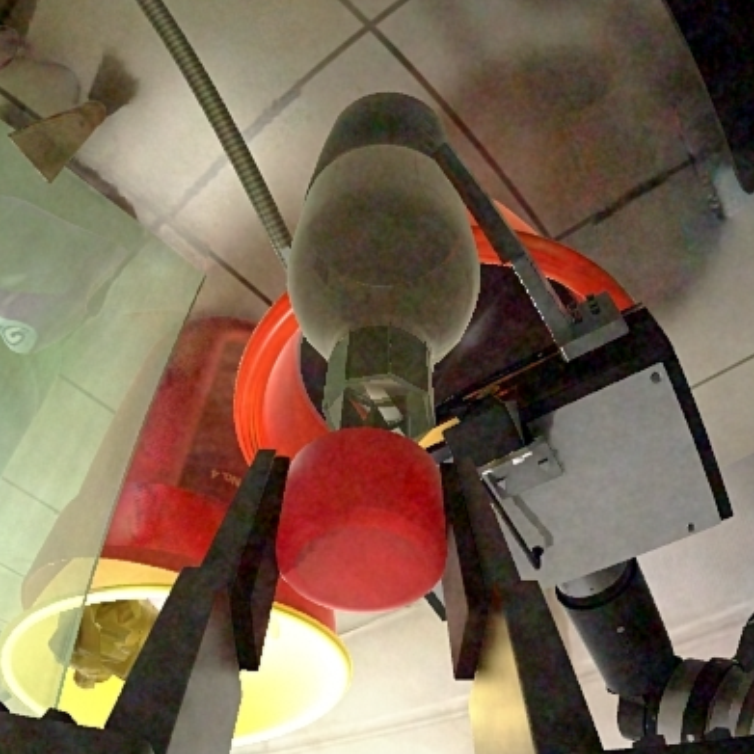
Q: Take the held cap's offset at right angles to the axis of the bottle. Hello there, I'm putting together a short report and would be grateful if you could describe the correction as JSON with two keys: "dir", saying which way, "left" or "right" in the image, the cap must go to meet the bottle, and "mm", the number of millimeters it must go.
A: {"dir": "right", "mm": 2.7}
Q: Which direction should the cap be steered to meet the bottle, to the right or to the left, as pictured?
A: It should be steered to the right.
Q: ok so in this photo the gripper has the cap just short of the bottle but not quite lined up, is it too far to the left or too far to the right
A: too far to the left
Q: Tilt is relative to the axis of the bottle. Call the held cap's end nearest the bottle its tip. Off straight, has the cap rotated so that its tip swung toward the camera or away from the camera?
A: Away from the camera
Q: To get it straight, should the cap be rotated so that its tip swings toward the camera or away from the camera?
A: Toward the camera
